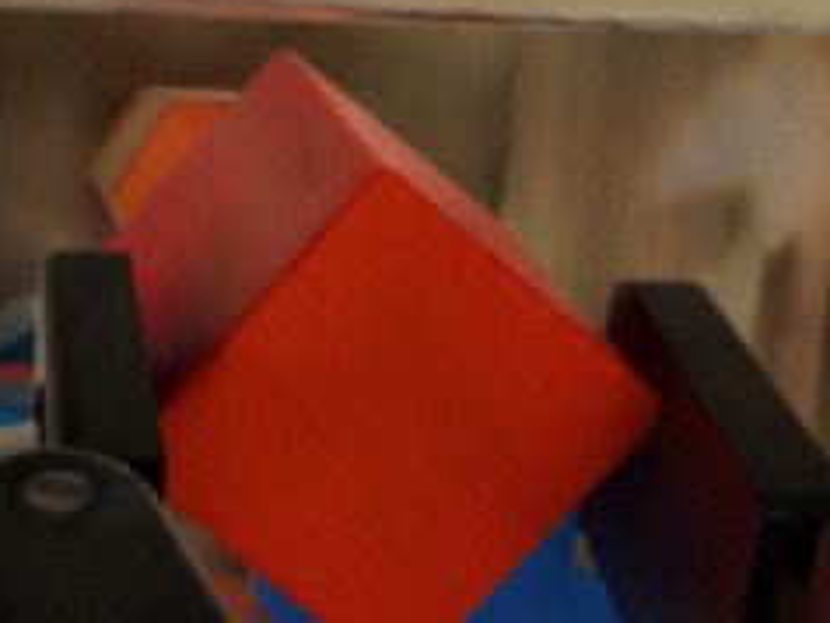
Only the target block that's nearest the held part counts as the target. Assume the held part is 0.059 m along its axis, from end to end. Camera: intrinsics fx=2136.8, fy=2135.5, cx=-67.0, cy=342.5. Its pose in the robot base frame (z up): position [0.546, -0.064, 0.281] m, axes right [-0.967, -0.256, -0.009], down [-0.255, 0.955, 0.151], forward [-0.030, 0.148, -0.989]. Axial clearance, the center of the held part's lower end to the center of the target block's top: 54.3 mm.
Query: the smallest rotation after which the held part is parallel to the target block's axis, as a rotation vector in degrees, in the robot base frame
[7, 1, 0]
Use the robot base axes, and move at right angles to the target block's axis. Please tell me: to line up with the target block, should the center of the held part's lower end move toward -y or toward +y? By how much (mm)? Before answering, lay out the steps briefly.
Move to the right ≈ 0.2 mm, along [-0.97, -0.26, 0.00]
Move toward the bottom of the picture ≈ 0.1 mm, along [-0.26, 0.97, 0.00]
y: 0.2 × -0.26 + 0.1 × 0.97 = 0.0 mm
=> 0.0 mm
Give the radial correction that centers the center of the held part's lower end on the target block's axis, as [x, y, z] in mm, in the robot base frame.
[-0.3, 0.1, 0.0]
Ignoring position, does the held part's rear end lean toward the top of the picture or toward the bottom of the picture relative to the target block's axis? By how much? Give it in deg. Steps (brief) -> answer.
Leading end at (293, 245)
50 mm back along its center line: (383, 397)
If it were straight, that would be at (397, 314)
The difference has a component of 84.3 px toward the bottom of the picture
At about 12.96 px/mm, that's 84.3 / 12.96 = 6.5 mm
Its rear end leans asin(6.5 / 50) = 7° that way, so its leading end points toward the top of the picture
=> Down, 7°
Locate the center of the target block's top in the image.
(226, 200)
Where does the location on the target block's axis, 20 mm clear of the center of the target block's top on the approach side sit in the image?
(248, 214)
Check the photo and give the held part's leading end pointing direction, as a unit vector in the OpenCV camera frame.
[0.02, -0.28, 0.96]
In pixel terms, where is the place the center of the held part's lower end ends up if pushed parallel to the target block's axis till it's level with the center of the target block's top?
(224, 199)
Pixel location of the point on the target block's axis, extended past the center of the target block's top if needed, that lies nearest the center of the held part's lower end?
(295, 246)
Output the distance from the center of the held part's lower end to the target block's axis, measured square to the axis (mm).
0.3 mm
